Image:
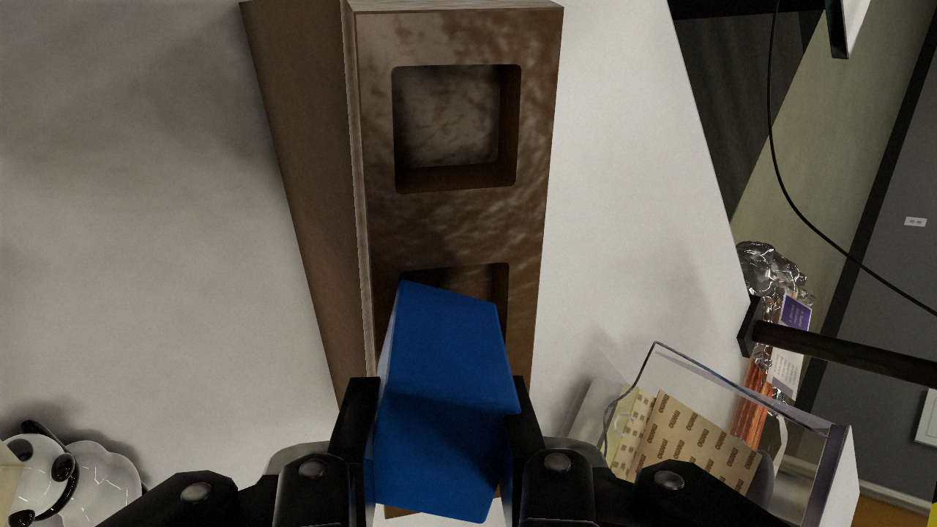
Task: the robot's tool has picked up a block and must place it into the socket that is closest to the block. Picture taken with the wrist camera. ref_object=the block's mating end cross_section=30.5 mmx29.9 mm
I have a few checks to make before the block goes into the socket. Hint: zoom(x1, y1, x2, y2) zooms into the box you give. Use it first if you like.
zoom(200, 97, 630, 527)
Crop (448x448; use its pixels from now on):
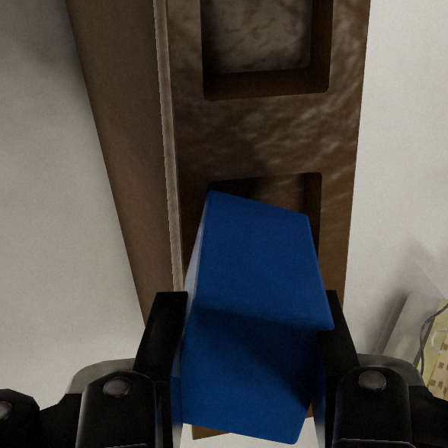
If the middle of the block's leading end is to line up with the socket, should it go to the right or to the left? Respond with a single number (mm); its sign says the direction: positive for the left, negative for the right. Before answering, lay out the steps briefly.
Leading end at (246, 248), socket at (265, 225)
Gap along the axis ≈ 6.8 mm
Pushed straight in, it lands at (241, 235)
Its miss has a component of 25.4 px to the left
Scale that way ≈ 3.39 px/mm
Offset = 25.4 / 3.39 = 7.5 mm
Answer: -7.5
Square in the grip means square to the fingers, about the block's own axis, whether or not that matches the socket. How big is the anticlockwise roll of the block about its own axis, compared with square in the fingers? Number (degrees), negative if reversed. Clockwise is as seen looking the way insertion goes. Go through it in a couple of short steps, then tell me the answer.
Across its leading end, its midline runs from (195, 237) to (296, 260)
Square in the fingers, that would run from (194, 249) to (298, 248)
So it's rolled about 15° clockwise
Answer: -15
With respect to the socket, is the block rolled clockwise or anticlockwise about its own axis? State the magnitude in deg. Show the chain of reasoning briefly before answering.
Across its leading end, its midline runs from (195, 237) to (296, 260)
Matched to the socket, that would run from (194, 250) to (298, 247)
So it's rolled about 16° clockwise
Answer: clockwise, 16°
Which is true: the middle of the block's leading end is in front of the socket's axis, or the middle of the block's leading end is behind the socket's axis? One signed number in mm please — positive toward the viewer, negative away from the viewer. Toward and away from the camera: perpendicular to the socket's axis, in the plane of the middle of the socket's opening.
-0.1
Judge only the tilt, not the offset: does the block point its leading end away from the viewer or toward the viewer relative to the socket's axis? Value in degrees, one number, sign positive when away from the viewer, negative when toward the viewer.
15
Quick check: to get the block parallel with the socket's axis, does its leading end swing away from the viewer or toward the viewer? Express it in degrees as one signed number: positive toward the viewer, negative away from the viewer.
15
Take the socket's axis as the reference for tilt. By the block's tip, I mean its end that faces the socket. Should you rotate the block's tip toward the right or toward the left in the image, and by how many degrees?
Toward the left, 8°
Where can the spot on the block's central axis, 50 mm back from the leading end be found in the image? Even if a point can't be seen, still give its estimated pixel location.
(246, 346)
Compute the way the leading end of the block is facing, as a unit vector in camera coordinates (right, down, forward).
[-0.04, -0.33, 0.94]
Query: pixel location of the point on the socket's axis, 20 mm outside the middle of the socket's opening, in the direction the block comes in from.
(282, 267)
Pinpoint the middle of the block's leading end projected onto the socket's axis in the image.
(270, 239)
